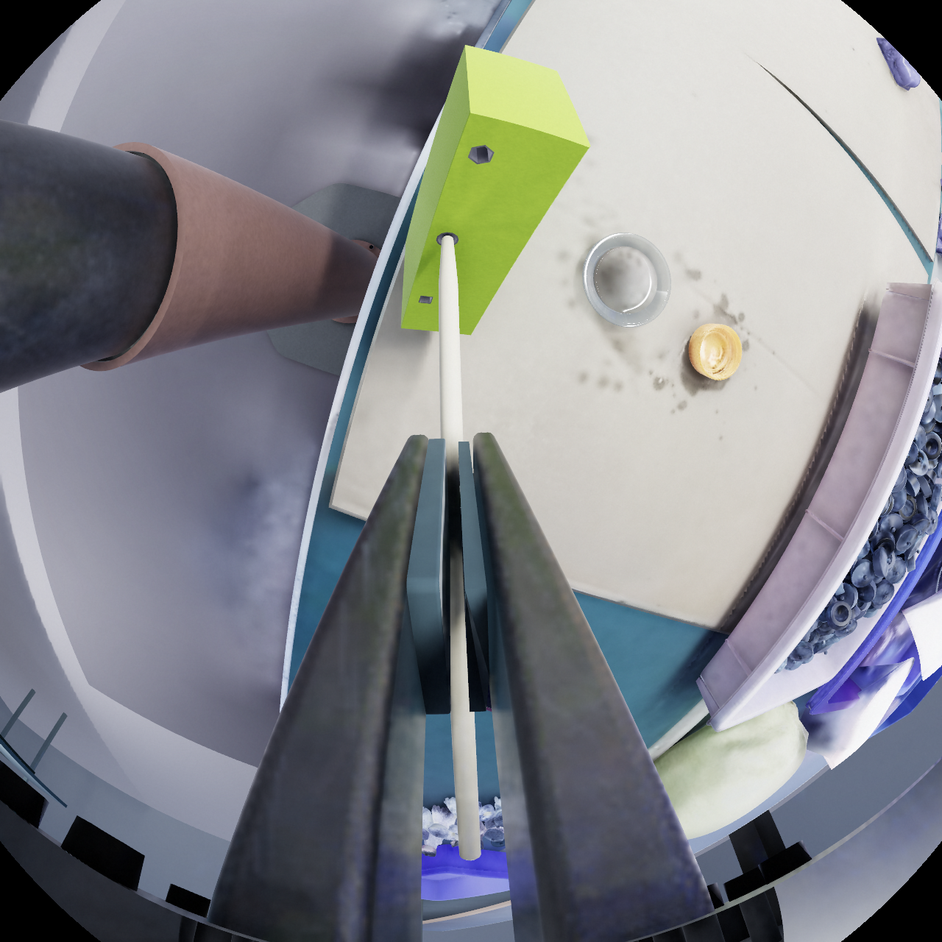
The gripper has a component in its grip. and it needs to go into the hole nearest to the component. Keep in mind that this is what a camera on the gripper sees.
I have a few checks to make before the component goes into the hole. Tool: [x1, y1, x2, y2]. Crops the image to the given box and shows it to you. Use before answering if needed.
[390, 190, 510, 310]
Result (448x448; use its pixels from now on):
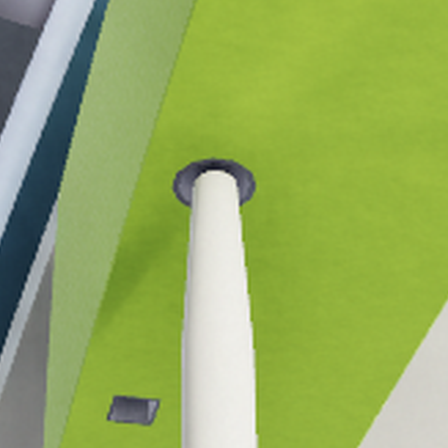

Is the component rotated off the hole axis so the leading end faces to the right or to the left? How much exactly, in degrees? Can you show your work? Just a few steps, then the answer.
Leading end at (214, 183)
20 mm back along its center line: (217, 369)
If it were straight, that would be at (216, 386)
The difference has a component of 1.6 px to the right
At about 14.54 px/mm, that's 1.6 / 14.54 = 0.1 mm
Its rear end leans asin(0.1 / 20) = 0° that way
=> 0 degrees

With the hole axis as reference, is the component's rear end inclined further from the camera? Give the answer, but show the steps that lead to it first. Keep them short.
Leading end at (214, 183)
20 mm back along its center line: (217, 369)
If it were straight, that would be at (216, 386)
The difference has a component of 15.8 px nearer to the camera
At about 8.37 px/mm, that's 15.8 / 8.37 = 1.9 mm
Its rear end leans asin(1.9 / 20) = 5° that way, so its leading end points further from the camera
=> no

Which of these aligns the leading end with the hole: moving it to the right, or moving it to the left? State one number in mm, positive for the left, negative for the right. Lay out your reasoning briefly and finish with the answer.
Leading end at (214, 183), hole at (214, 186)
Gap along the axis ≈ 3.5 mm
Pushed straight in, it lands at (214, 151)
Its miss has a component of 0.7 px to the right
Scale that way ≈ 12.83 px/mm
Offset = 0.7 / 12.83 = 0.1 mm
=> 0.1

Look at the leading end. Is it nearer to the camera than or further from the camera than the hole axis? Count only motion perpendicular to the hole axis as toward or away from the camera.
nearer
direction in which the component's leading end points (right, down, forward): [-0.04, -0.96, 0.29]
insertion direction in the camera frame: [-0.03, -0.98, 0.20]
